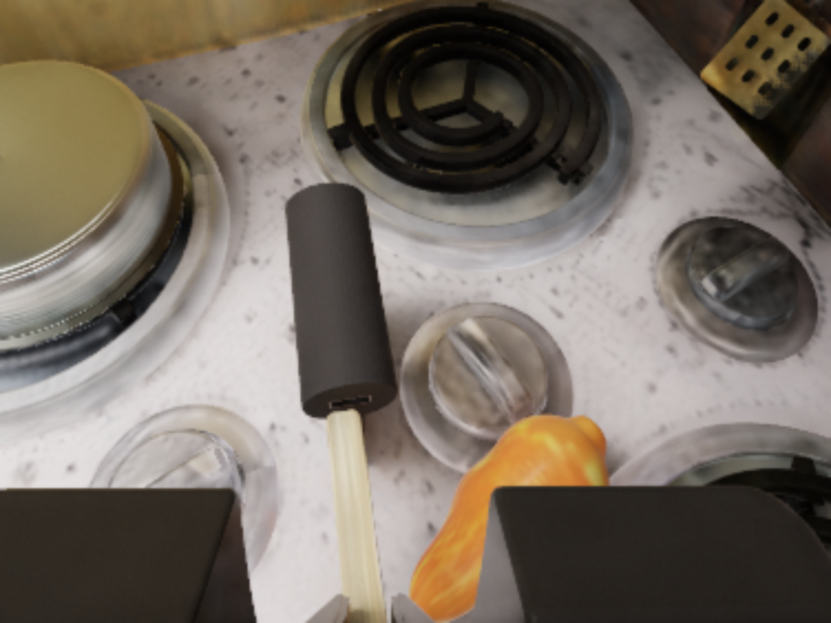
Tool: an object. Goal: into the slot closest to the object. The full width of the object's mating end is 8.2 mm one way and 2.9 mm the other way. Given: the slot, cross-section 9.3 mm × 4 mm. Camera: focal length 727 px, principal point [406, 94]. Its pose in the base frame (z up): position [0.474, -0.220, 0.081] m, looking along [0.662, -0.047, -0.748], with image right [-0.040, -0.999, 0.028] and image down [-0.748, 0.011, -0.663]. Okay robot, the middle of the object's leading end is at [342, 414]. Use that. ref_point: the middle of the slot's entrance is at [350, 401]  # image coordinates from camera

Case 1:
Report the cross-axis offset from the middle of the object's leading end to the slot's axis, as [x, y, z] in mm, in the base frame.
[0.3, -2.2, 0.1]
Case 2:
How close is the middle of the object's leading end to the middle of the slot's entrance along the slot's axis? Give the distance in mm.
2 mm
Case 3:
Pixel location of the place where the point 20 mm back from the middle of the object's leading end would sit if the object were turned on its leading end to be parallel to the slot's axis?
[353, 509]
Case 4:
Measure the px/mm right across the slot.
4.3
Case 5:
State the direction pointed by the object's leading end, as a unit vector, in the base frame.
[0.98, 0.14, -0.17]
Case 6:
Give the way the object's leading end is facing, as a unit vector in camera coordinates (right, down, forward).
[-0.18, -0.61, 0.77]
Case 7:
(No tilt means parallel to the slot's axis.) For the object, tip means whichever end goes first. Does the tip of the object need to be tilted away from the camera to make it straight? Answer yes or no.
no
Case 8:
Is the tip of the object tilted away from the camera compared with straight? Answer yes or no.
yes
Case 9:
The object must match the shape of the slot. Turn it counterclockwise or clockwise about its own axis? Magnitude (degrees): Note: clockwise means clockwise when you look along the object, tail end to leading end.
Can't tell exactly from this view: somewhere between 18° clockwise and 12° counterclockwise. A closer look or another angle would help.
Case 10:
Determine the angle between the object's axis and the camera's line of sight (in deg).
62°
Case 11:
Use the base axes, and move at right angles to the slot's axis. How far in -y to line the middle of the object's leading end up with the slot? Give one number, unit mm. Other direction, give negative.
2
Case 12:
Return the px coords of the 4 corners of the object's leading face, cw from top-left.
[325, 413], [359, 408], [359, 414], [325, 420]
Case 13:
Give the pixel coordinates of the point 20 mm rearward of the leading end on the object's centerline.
[352, 503]
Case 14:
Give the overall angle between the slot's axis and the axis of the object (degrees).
10°
